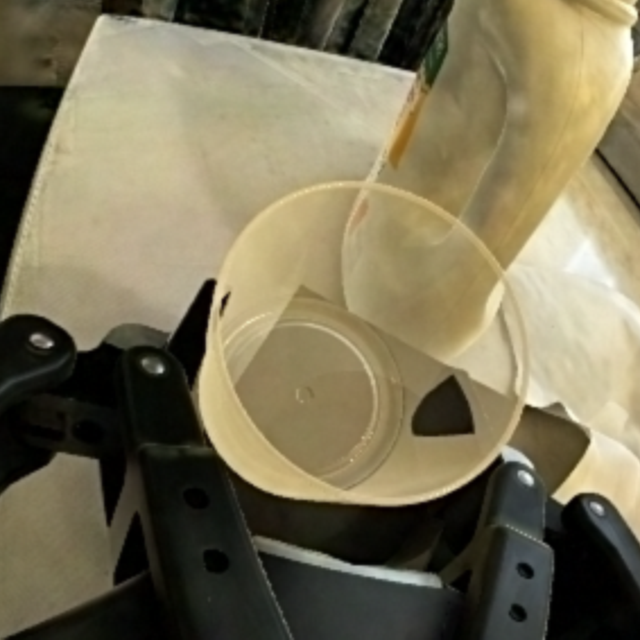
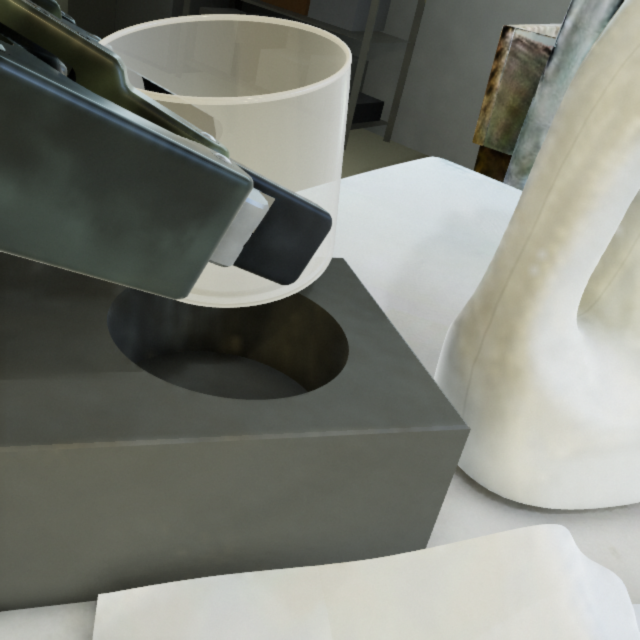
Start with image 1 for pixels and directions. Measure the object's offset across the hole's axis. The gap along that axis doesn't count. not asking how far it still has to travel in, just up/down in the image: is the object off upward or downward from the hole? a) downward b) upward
b
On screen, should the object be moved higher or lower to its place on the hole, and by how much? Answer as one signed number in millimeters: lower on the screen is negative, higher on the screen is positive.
-16.9 mm
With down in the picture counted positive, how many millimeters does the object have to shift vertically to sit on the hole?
16.9 mm
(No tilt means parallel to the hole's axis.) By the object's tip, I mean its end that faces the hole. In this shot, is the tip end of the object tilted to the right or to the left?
It's tilted to the right.
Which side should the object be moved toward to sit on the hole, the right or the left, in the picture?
right
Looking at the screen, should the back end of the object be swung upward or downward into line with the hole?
upward
